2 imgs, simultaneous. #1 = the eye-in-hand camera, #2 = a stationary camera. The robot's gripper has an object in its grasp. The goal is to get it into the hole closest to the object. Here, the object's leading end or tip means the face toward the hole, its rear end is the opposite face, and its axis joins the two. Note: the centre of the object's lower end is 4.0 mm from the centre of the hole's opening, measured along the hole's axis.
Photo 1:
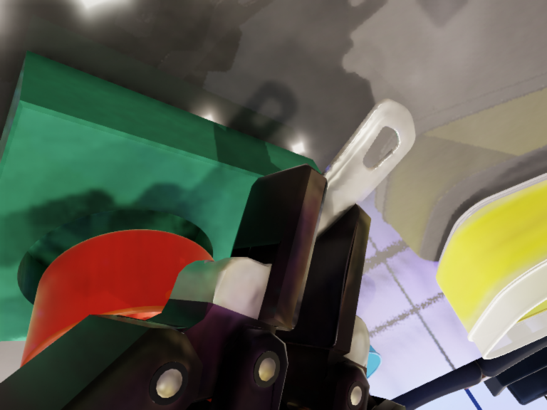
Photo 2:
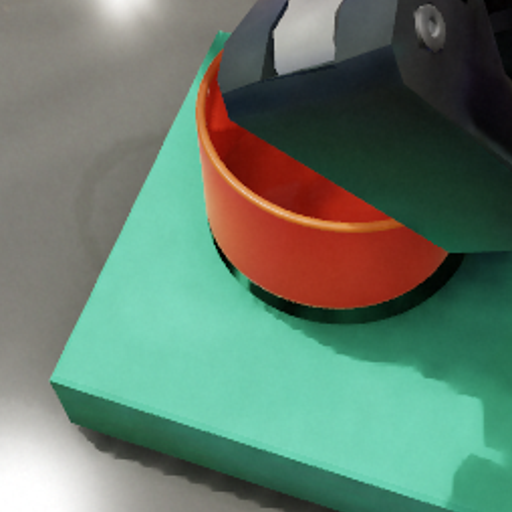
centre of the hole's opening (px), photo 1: (124, 272)
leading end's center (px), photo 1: (135, 284)
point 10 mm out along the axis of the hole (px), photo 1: (127, 295)
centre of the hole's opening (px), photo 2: (339, 203)
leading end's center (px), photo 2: (329, 204)
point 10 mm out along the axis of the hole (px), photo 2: (341, 178)
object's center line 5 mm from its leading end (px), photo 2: (331, 191)
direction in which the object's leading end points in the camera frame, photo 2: [-0.02, 0.58, 0.81]
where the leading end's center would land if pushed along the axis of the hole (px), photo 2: (329, 214)
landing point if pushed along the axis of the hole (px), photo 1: (133, 275)

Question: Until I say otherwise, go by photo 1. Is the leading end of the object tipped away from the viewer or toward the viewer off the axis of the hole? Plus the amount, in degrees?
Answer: away, 4.0°

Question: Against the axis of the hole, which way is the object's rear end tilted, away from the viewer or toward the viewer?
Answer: toward

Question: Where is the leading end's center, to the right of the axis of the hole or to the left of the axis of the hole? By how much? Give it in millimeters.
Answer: right, 2.9 mm

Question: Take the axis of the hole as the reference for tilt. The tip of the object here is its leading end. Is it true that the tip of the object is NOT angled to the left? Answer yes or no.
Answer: yes

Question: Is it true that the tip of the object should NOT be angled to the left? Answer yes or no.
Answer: no

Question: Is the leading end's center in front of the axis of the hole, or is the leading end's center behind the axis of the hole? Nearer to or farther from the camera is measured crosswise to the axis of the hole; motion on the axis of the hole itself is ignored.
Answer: behind

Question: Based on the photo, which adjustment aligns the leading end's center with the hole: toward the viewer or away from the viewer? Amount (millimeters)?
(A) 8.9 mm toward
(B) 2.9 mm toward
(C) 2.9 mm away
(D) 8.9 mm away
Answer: B

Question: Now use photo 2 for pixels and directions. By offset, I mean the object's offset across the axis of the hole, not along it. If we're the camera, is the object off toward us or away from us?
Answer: toward us

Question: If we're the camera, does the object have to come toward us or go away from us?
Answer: away from us
